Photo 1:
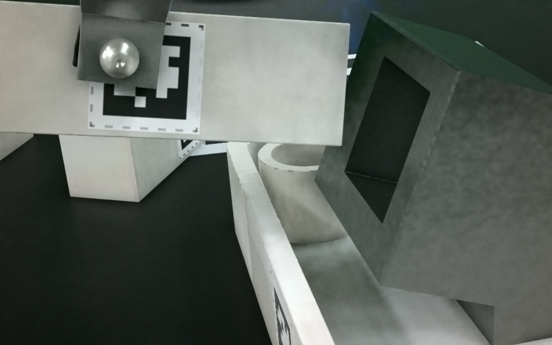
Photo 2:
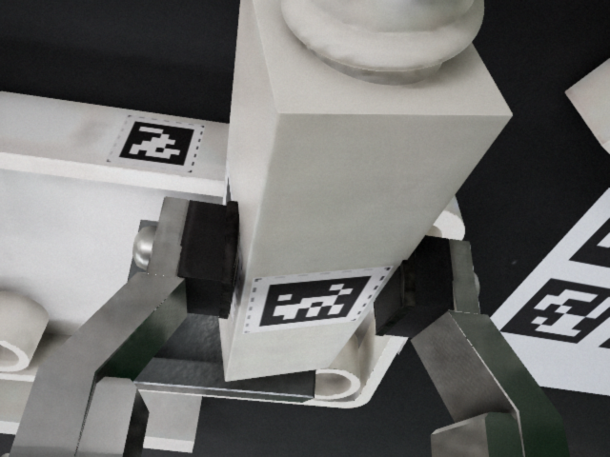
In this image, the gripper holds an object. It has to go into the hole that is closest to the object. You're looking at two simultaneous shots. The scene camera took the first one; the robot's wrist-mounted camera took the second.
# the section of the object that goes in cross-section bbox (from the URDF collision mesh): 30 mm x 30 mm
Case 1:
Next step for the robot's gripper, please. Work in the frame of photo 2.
Swing the object's rear end 3.7° left and 11.3° down in the image, pivoting on its leading end. Turn it 13.0° clockwise, as seen from its rear end. Move the object 20.6 mm left and 6.8 mm up in the image. Then slide it straight in.
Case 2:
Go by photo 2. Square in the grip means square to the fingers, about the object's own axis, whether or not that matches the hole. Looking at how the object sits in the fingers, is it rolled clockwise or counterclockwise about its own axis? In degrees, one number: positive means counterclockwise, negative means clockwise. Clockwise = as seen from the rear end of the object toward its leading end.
13.1
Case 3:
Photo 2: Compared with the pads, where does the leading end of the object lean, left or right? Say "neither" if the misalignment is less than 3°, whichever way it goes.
neither
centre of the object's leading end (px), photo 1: (332, 82)
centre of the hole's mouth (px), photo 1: (383, 135)
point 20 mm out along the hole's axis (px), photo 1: (307, 118)
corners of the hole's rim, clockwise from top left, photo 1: (384, 55), (430, 92), (382, 224), (344, 171)
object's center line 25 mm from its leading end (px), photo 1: (237, 77)
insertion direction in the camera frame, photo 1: [0.94, 0.20, 0.29]
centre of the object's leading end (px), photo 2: (270, 325)
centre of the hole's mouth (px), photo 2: (204, 307)
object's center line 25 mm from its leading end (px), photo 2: (283, 287)
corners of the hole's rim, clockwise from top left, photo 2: (160, 253), (261, 264), (250, 365), (140, 356)
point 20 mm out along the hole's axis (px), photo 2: (199, 291)
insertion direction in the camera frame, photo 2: [-0.13, 0.38, 0.92]
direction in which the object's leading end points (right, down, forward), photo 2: [-0.19, 0.55, 0.82]
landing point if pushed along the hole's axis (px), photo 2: (268, 330)
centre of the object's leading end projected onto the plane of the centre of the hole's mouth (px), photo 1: (365, 90)
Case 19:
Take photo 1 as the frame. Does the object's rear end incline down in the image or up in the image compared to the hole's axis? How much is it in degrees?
10.5° down
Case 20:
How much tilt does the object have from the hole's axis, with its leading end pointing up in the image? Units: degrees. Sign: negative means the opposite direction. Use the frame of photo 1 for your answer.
10.5
